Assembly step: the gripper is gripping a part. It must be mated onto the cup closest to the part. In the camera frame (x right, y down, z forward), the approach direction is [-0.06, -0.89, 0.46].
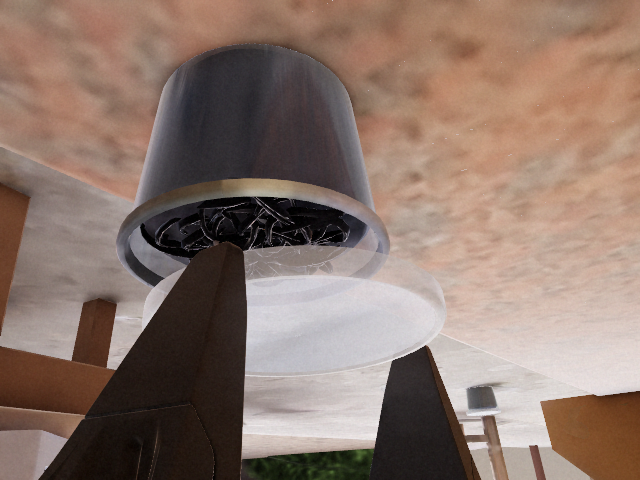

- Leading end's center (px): (296, 317)
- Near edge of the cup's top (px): (250, 190)
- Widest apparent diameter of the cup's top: 276 px
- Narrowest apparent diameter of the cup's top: 116 px
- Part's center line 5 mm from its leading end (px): (297, 333)
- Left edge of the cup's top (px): (119, 266)
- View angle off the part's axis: 69 degrees
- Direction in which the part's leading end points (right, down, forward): [-0.06, -0.86, 0.50]
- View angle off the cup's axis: 65 degrees
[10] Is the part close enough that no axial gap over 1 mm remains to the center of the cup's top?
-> No
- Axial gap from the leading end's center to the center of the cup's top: 16.8 mm
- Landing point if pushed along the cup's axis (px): (294, 263)
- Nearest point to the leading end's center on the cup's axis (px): (257, 318)
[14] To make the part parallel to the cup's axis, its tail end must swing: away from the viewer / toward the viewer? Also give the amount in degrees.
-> 3 degrees away
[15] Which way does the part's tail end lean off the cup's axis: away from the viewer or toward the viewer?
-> Toward
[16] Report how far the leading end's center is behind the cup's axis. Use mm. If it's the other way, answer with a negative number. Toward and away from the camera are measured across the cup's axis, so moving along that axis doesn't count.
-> 0.1
